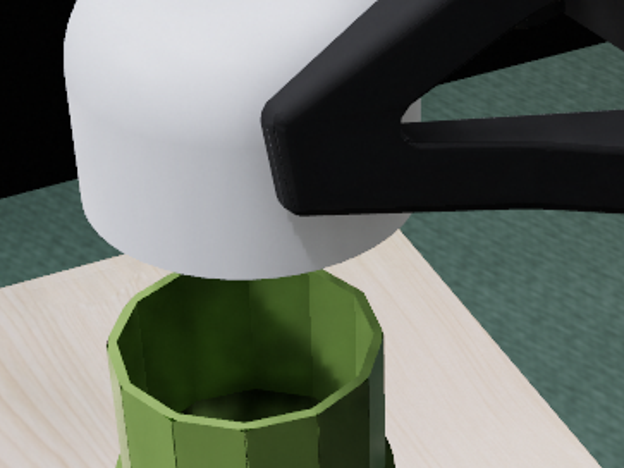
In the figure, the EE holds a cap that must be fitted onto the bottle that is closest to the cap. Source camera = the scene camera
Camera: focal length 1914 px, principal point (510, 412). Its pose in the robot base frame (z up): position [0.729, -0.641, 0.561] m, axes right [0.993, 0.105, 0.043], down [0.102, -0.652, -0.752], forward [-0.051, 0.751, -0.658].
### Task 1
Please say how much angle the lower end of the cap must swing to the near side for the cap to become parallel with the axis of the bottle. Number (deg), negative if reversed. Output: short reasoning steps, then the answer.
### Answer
If it were straight, the cap would be seen about 56° from end-on
It's seen about 59° from end-on
Its top leans 59 - 56 = 3° to the far side, so its lower end points to the near side
Answer: -3
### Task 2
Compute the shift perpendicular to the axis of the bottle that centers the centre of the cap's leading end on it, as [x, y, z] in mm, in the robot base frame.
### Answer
[-1.7, -1.5, 0.0]
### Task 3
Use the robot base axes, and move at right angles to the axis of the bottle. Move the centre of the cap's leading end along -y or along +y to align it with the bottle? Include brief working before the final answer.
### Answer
Move right ≈ -2.0 mm, along [0.97, 0.24, 0.00]
Move to the far side ≈ -1.0 mm, along [-0.24, 0.97, 0.00]
y: -2.0 × 0.24 + -1.0 × 0.97 = -1.4 mm
Answer: -y
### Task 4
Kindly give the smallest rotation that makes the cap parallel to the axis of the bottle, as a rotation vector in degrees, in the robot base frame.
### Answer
[3, 1, 0]
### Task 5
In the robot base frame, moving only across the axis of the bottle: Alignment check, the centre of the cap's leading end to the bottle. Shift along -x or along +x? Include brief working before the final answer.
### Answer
Move right ≈ -2.0 mm, along [0.97, 0.24, 0.00]
Move to the far side ≈ -1.0 mm, along [-0.24, 0.97, 0.00]
x: -2.0 × 0.97 + -1.0 × -0.24 = -1.7 mm
Answer: -x
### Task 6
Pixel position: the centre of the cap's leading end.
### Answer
(252, 184)
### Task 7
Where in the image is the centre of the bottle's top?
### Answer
(246, 336)
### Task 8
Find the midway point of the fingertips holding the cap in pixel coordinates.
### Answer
(179, 85)
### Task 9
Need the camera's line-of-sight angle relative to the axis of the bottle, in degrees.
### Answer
51 degrees
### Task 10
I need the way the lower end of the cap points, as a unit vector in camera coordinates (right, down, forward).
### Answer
[-0.02, 0.78, 0.62]
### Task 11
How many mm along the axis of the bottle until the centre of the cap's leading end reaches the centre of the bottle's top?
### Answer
24.2 mm
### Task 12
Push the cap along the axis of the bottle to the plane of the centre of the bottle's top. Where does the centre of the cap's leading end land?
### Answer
(260, 331)
